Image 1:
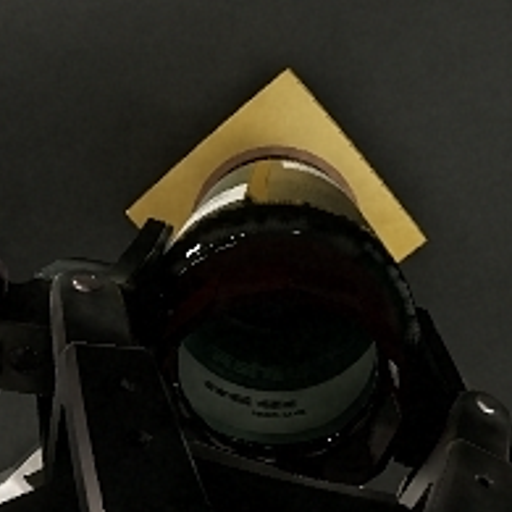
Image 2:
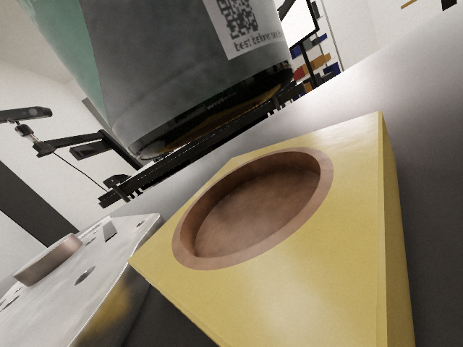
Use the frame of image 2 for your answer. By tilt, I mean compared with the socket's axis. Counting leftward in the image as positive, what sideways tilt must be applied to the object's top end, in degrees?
4°
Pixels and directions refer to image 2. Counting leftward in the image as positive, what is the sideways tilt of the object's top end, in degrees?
-4°
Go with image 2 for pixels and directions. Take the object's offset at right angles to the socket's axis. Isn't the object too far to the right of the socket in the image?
Yes
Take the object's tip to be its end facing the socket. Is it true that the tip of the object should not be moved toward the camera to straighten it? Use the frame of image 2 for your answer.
No
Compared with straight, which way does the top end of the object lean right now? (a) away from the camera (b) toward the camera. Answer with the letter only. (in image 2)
b
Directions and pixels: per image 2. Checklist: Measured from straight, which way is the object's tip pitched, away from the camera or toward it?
The tip is pitched 2° away from the camera.
